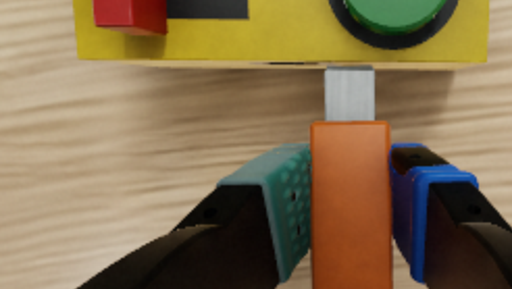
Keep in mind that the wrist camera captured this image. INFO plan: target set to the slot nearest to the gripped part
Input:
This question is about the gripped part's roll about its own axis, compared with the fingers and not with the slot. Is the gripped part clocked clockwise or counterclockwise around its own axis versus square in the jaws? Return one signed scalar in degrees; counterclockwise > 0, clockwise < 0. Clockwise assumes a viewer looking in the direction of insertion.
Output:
0

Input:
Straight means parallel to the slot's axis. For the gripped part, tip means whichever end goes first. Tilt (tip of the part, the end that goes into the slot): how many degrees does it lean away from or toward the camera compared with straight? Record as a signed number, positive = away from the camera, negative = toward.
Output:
10°

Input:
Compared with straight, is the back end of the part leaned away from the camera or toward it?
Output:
Toward the camera

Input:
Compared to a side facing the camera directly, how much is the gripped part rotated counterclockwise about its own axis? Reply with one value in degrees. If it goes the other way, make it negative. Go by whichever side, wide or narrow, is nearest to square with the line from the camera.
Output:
+4

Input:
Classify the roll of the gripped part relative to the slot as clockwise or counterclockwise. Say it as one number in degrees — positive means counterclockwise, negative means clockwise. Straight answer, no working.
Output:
+1

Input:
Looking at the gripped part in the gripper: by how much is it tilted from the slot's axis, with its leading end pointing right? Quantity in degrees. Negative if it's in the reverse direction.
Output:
0

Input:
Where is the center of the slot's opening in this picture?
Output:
(292, 63)

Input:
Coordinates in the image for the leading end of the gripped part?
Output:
(350, 66)

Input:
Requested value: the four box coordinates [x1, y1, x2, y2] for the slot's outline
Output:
[263, 62, 319, 64]

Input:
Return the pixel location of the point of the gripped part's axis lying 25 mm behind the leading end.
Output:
(351, 165)

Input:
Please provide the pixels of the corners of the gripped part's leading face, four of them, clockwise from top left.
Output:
(323, 64), (374, 64), (374, 68), (326, 69)

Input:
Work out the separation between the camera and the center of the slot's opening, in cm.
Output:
13.1 cm

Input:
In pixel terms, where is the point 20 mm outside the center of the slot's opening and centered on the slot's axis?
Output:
(293, 133)

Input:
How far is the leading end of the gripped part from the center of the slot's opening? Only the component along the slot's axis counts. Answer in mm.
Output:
1.4 mm

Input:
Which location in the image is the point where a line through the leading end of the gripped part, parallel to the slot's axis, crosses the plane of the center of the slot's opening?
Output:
(350, 61)

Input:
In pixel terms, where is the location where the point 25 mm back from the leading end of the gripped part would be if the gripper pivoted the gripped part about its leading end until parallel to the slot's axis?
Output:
(350, 164)
